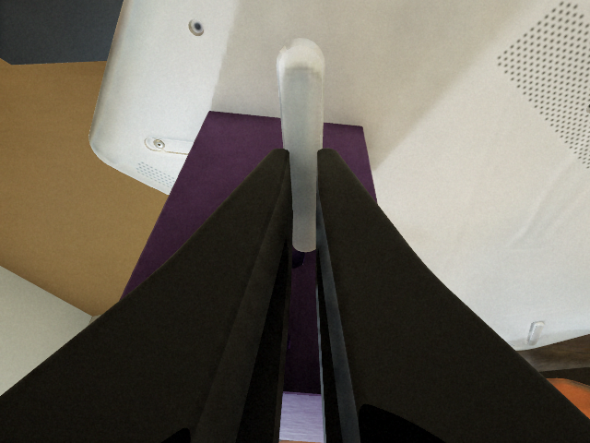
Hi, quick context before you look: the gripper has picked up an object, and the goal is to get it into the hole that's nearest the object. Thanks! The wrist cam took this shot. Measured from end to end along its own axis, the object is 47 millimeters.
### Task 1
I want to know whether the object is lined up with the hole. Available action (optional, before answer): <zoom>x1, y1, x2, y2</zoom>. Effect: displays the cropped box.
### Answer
<zoom>230, 160, 380, 310</zoom>
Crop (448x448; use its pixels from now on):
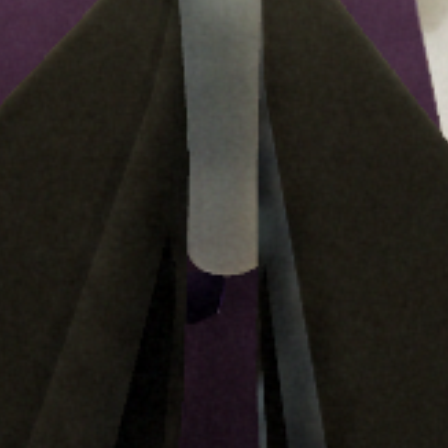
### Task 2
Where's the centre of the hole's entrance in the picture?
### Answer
(167, 294)
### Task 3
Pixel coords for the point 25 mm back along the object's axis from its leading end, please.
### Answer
(219, 40)
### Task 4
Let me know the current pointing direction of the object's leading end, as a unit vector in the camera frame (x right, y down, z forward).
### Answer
[0.04, 0.62, 0.78]
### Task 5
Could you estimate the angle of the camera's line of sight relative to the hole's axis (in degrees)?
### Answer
37 degrees
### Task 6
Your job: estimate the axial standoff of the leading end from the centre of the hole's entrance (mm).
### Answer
3.8 mm
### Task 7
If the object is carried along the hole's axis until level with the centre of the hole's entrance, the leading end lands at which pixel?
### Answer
(221, 300)
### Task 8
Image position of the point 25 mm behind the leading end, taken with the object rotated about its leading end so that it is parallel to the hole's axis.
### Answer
(272, 19)
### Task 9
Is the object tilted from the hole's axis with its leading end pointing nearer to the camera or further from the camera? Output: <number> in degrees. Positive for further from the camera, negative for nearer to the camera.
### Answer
6
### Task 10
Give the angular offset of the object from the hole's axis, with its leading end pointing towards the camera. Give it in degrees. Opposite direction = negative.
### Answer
-6
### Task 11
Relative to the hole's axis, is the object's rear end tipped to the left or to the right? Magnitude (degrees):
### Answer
left, 7 degrees
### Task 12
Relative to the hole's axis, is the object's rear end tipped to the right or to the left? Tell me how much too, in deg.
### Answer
left, 7 degrees
